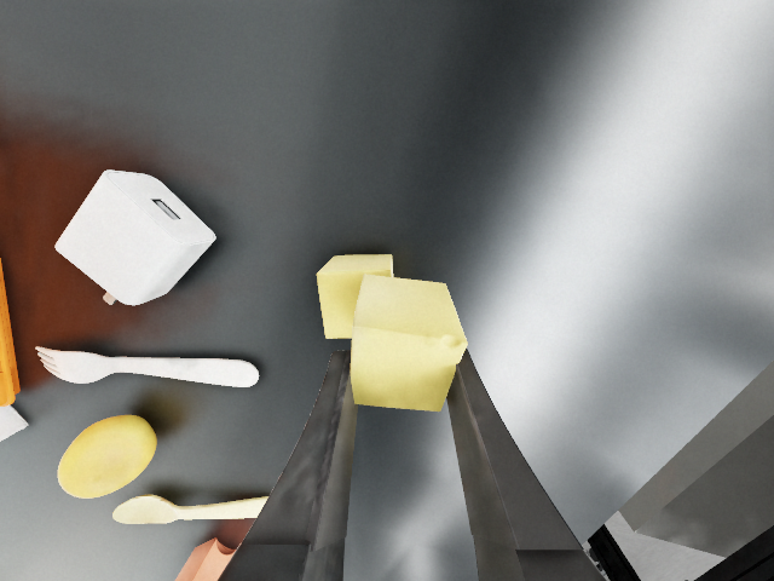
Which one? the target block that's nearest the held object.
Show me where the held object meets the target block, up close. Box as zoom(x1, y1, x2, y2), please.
zoom(260, 120, 550, 410)
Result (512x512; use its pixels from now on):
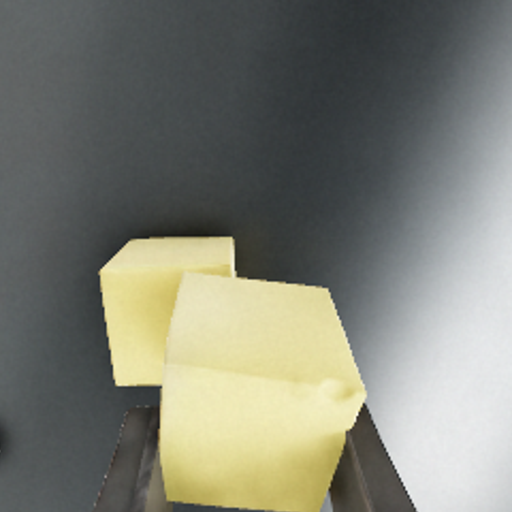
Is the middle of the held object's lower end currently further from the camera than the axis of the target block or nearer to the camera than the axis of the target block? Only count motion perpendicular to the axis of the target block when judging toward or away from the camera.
nearer
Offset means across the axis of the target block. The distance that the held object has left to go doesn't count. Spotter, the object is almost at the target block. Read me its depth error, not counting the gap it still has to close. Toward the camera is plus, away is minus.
+5 mm
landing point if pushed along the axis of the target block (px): (245, 328)
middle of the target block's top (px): (169, 329)
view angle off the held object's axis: 36°
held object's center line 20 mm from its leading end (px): (248, 396)
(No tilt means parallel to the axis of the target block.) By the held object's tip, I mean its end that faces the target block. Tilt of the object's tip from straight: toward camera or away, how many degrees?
Toward, 12°
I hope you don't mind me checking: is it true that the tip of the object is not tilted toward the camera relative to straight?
No
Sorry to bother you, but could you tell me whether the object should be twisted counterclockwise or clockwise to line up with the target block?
Counterclockwise
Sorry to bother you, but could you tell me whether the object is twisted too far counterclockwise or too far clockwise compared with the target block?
Clockwise
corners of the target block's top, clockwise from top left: (98, 268), (232, 265), (235, 386), (113, 386)
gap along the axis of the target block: 7 mm
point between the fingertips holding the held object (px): (243, 426)
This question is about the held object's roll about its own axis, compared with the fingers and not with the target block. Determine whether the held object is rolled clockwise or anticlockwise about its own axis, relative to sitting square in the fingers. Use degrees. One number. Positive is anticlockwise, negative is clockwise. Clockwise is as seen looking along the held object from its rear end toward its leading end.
-10
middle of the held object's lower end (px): (246, 339)
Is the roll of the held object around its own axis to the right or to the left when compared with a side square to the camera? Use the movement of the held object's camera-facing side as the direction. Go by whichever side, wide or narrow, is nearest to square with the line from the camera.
right
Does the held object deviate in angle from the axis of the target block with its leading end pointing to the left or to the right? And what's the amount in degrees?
4° left
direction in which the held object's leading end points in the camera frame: [0.02, -0.52, 0.86]
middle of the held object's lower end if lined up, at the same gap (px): (165, 340)
